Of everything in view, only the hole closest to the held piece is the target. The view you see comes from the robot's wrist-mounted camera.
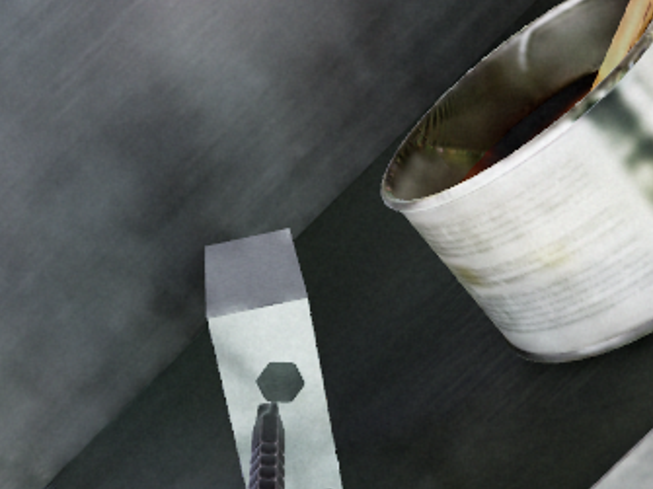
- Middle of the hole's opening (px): (280, 382)
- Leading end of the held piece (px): (269, 404)
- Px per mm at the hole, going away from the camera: 4.5
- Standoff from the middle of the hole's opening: 5 mm
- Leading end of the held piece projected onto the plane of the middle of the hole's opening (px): (268, 394)
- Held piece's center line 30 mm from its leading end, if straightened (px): (279, 477)
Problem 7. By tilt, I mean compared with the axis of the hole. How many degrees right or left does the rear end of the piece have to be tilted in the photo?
3° right.
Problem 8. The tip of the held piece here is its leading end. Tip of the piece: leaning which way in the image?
Right
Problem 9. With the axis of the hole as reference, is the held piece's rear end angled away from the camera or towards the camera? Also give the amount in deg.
Towards, 5 degrees
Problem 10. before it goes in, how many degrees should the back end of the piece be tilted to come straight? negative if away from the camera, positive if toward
-5°
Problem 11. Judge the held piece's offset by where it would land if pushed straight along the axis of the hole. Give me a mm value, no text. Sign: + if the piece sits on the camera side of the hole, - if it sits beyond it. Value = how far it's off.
-2
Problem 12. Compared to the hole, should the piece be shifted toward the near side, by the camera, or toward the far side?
Toward the near side, 2 mm.
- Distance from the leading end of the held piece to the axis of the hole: 4 mm
